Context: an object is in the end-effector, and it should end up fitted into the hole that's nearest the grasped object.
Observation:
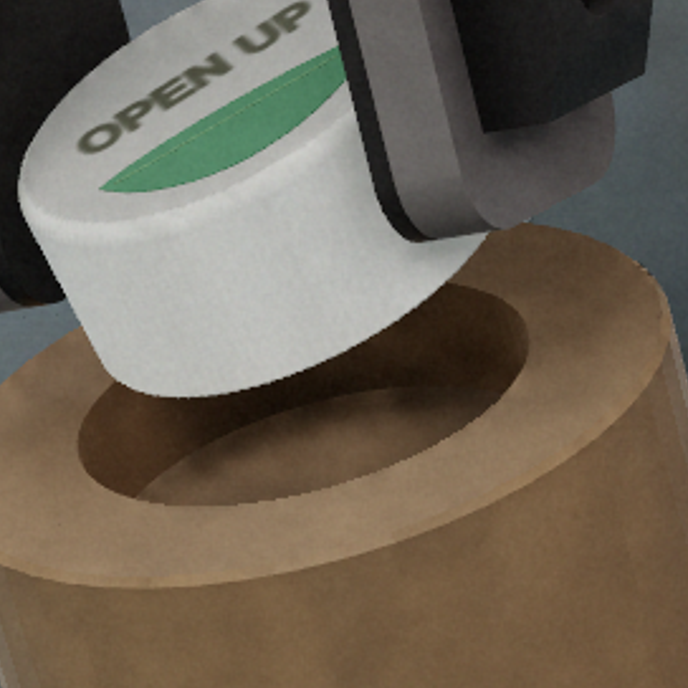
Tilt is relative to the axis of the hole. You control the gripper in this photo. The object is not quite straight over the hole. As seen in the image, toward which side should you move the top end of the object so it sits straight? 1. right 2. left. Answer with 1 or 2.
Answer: 1
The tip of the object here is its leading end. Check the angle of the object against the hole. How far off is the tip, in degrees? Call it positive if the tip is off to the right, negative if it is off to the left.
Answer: +11°
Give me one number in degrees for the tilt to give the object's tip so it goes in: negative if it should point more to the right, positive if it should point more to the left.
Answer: +11°
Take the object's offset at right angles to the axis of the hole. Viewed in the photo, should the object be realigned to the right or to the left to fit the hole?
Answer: Left
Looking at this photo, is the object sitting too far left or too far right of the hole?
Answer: It's sitting too far right.
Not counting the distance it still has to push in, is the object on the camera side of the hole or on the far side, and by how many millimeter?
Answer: On the camera side, 2 mm.
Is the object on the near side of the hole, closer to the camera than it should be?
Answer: Yes
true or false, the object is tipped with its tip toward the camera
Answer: false
